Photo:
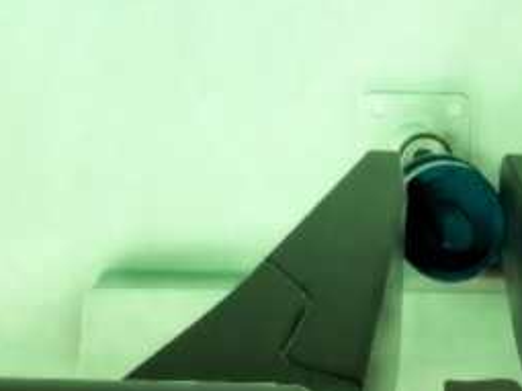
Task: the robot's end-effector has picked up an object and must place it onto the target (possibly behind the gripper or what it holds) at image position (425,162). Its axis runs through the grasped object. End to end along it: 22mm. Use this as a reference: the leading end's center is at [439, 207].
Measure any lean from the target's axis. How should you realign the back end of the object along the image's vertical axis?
Tilt it down
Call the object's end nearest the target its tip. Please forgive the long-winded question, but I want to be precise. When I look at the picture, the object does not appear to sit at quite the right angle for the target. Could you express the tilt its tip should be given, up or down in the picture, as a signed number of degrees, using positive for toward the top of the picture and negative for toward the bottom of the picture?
+5°
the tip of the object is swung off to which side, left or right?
right
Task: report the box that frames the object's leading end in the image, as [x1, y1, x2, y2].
[385, 152, 493, 263]
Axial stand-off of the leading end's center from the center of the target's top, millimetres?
Hard to tell from nearly end-on: about 2 to 16 mm. A side view would settle it.
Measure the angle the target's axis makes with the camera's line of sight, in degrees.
10
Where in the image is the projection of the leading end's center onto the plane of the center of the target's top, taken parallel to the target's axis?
[433, 198]
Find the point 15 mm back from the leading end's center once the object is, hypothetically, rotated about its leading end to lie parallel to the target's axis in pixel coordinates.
[455, 233]
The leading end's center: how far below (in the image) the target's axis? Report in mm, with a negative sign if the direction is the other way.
5.0
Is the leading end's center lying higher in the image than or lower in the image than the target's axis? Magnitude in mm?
5.0 mm lower
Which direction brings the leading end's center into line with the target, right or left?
left
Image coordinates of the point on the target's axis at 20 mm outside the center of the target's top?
[443, 188]
